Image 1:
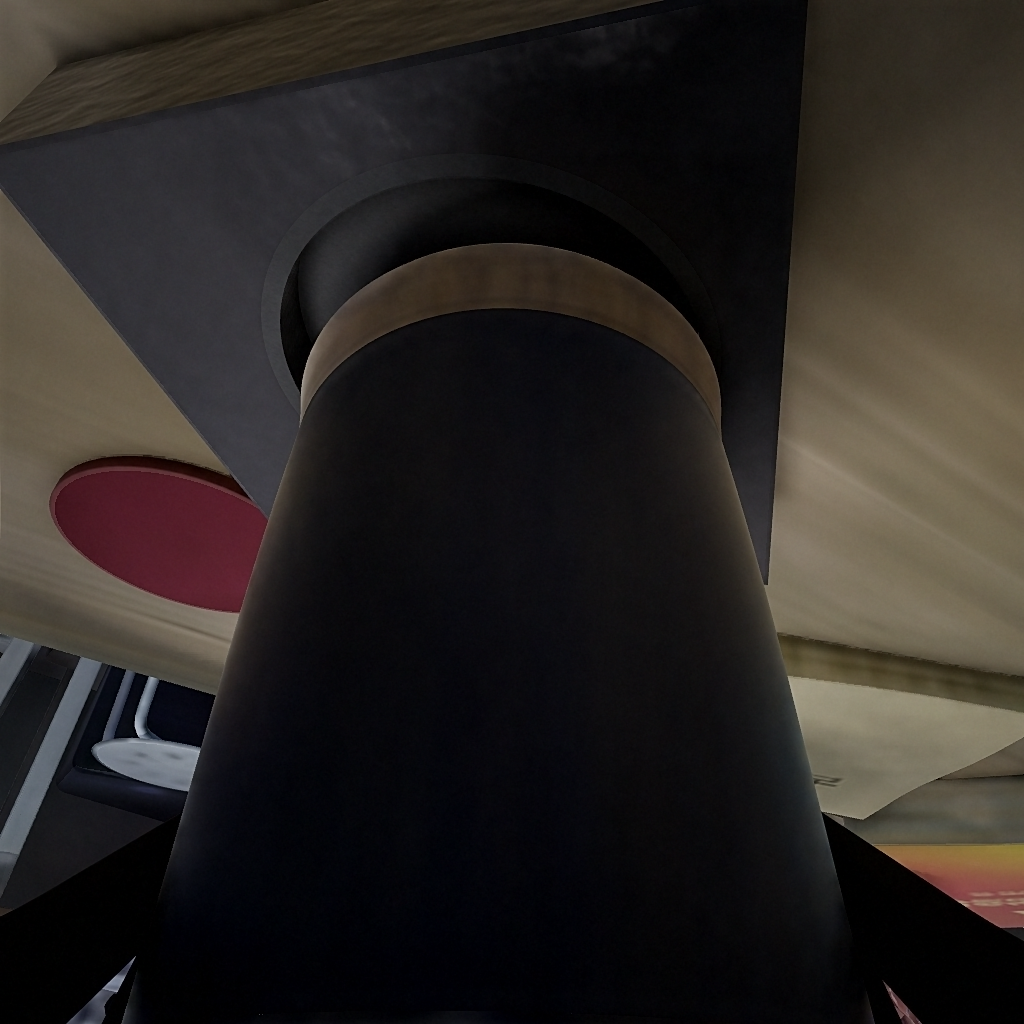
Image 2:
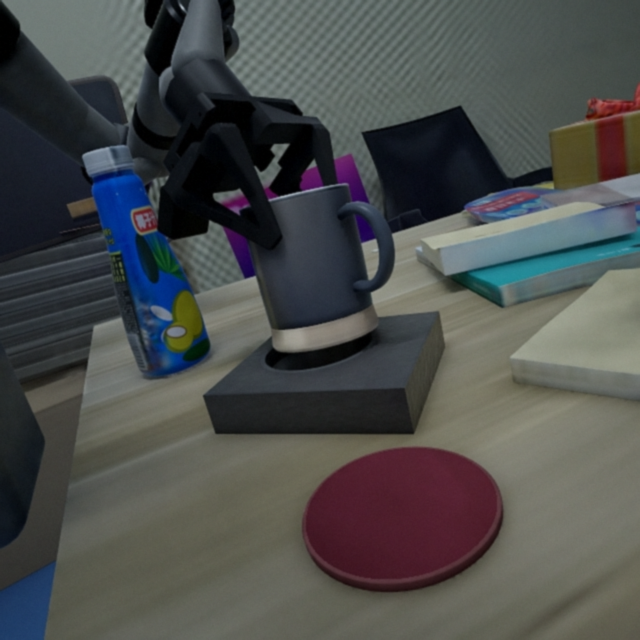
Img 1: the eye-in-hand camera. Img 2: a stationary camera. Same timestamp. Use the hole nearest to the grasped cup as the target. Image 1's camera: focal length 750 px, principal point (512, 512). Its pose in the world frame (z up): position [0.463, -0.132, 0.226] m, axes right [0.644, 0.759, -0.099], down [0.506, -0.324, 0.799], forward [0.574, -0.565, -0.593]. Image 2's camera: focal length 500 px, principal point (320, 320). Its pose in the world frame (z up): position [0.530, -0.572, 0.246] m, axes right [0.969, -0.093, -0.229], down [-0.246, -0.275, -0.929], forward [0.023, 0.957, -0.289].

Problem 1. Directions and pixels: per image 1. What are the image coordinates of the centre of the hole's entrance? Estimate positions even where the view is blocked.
(489, 378)
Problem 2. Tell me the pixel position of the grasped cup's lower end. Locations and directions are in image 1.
(511, 426)
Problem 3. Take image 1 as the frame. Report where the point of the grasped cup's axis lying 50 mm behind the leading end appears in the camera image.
(506, 643)
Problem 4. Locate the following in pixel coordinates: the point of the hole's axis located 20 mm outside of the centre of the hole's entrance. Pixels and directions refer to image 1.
(476, 453)
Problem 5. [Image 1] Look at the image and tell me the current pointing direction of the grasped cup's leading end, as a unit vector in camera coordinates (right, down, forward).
[0.02, -0.76, 0.65]
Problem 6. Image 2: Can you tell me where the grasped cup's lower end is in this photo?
(326, 335)
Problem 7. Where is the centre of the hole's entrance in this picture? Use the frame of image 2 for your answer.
(318, 346)
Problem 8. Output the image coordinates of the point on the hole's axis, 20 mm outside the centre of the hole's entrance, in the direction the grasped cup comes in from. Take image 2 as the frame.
(312, 322)
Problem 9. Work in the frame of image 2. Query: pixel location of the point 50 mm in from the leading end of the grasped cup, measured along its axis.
(310, 272)
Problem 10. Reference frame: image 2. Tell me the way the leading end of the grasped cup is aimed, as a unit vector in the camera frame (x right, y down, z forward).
[0.24, 0.95, 0.18]
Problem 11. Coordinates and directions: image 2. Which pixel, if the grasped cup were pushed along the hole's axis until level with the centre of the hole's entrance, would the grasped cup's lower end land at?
(328, 343)
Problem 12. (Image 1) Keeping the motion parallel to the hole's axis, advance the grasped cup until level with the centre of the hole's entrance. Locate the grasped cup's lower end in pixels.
(514, 402)
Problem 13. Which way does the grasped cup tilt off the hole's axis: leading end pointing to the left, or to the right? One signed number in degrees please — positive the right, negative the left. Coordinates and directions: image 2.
0
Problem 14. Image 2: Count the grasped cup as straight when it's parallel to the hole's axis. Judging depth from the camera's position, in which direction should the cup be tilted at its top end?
Toward the camera's position
